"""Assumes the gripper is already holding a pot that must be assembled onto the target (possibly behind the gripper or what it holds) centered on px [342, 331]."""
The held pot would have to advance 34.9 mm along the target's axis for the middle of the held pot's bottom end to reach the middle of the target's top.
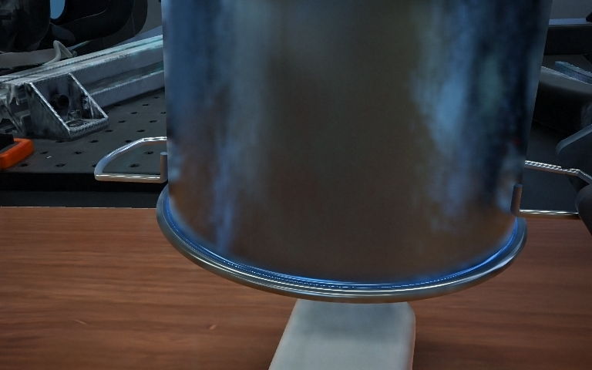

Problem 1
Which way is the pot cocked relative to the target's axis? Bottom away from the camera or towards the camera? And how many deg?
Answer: 1 deg away
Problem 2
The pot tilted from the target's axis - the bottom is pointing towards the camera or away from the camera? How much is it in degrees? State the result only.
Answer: 1 deg away
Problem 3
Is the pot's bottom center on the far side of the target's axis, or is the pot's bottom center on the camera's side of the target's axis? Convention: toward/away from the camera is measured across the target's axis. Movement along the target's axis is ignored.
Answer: far side
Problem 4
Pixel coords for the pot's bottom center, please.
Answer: (338, 209)
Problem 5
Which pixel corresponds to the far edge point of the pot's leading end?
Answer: (336, 148)
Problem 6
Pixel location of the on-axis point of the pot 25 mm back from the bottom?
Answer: (344, 122)
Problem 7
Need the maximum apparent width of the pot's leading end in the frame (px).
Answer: 370
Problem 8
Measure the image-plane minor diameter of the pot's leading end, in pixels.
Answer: 156
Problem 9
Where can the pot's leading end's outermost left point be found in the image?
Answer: (160, 201)
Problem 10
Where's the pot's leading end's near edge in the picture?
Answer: (341, 308)
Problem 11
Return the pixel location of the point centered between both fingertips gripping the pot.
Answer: (582, 207)
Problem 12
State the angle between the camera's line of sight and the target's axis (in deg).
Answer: 56
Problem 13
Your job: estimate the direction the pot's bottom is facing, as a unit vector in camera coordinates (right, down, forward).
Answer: [-0.03, 0.92, 0.39]
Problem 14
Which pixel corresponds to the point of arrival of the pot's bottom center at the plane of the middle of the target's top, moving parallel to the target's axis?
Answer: (342, 318)
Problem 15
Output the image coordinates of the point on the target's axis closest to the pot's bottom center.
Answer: (338, 219)
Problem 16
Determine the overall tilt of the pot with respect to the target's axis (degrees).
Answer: 5
